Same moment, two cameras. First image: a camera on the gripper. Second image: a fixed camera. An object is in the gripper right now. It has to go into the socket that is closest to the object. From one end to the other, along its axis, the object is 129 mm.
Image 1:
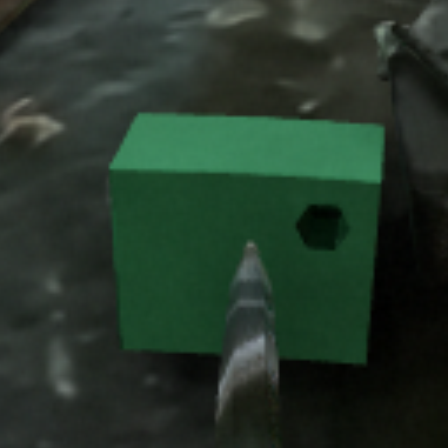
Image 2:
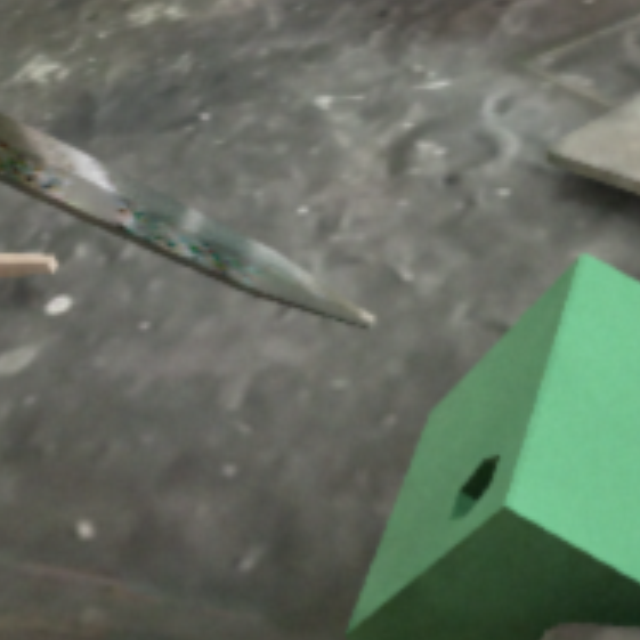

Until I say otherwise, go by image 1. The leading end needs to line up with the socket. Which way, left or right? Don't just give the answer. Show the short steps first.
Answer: Leading end at [250, 245], socket at [322, 227]
Gap along the axis ≈ 16.2 mm
Pushed straight in, it lands at [262, 198]
Its miss has a component of 64.9 px left
Scale that way ≈ 7.25 px/mm
Offset = 64.9 / 7.25 = 9.0 mm
So: Right

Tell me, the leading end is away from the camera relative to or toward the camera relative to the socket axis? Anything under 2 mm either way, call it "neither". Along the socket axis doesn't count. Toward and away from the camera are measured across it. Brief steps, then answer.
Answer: Image 1: leading end at [250, 245], socket at [322, 227]
Image 2: leading end at [372, 324], socket at [474, 488]
Let g be the gap along the axis, d the offset away from image 1's camera, and s the offset to the right in image 1
s ≈ -9.0 mm
In image 1 it looks 3.6 mm out along the axis: 0.41 g + 0.91 d + 0.05 s = 3.6
In image 2 it looks 16.4 mm out along the axis: 0.96 g + 0.21 d - 0.16 s = 16.4
Solving: g = 16.2 mm, d = -2.9 mm
So: Toward

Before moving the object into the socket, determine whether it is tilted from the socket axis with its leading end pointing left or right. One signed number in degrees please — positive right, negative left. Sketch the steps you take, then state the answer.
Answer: Leading end at [250, 245]
30 mm back along its center line: [251, 361]
If it were straight, that would be at [223, 359]
The difference has a component of 27.7 px right
At about 9.17 px/mm, that's 27.7 / 9.17 = 3.0 mm
Its rear end leans asin(3.0 / 30) = 6° that way, so its leading end points left
So: -6
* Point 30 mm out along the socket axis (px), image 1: [309, 326]
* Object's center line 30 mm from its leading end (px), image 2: [97, 195]
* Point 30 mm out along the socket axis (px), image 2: [204, 334]
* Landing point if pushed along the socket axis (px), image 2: [517, 405]

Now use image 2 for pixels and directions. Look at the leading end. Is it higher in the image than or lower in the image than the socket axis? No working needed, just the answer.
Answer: Higher
